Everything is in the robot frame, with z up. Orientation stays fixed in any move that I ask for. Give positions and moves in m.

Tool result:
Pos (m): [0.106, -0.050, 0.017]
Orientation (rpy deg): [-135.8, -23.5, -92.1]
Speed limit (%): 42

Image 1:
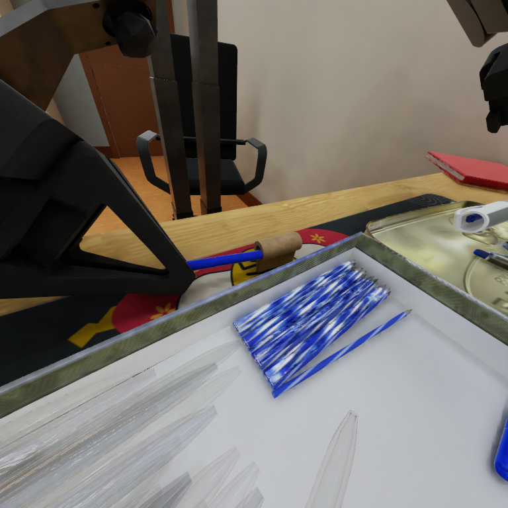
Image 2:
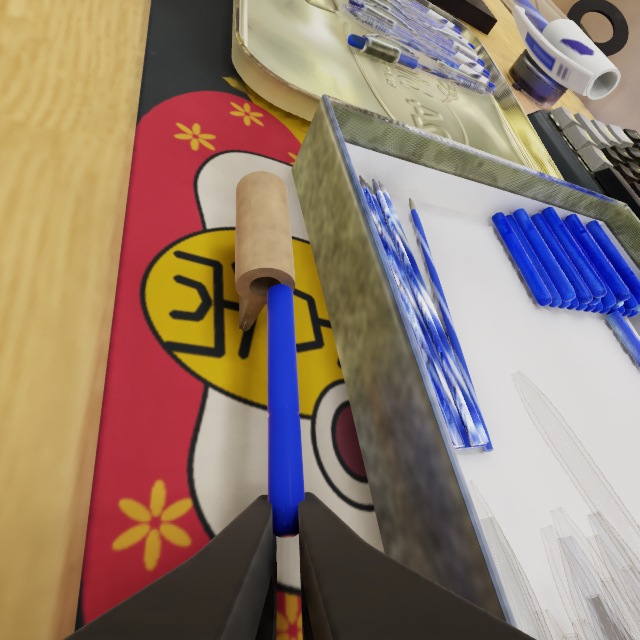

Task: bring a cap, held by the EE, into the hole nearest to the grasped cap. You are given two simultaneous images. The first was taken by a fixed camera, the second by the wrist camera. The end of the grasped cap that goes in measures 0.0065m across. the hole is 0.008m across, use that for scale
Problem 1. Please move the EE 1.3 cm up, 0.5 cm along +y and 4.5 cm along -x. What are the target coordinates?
[0.061, -0.045, 0.030]

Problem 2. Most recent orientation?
[-135.8, -23.5, -92.1]
